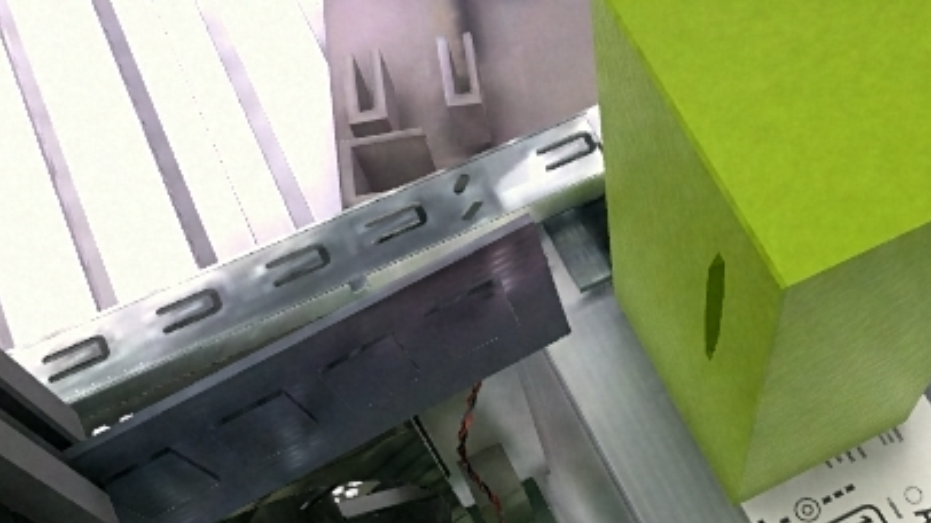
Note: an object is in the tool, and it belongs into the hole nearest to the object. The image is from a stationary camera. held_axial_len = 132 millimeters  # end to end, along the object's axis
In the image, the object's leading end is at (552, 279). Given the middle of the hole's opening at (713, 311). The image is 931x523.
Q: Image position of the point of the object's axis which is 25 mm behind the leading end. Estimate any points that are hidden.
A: (367, 375)
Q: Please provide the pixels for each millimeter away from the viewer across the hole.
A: 1.9
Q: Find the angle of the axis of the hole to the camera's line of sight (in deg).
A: 74.7
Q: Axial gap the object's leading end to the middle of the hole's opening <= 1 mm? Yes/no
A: No
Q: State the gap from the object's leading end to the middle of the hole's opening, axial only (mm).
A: 20.6
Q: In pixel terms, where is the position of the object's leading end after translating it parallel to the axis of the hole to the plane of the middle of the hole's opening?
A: (701, 213)
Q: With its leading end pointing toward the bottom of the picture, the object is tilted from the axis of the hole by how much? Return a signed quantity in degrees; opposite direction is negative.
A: -3.5
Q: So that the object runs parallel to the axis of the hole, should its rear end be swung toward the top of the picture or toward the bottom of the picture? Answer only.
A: Up
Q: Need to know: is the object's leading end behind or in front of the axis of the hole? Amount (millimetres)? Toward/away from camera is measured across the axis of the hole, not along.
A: 13.0 mm in front
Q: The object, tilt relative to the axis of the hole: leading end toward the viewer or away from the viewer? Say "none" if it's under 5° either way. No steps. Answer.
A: none
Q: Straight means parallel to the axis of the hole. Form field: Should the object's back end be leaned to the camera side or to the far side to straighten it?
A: The back end should be leaned 3.3° to the camera side.
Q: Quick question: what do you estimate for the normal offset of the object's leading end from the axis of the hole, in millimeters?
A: 17.8
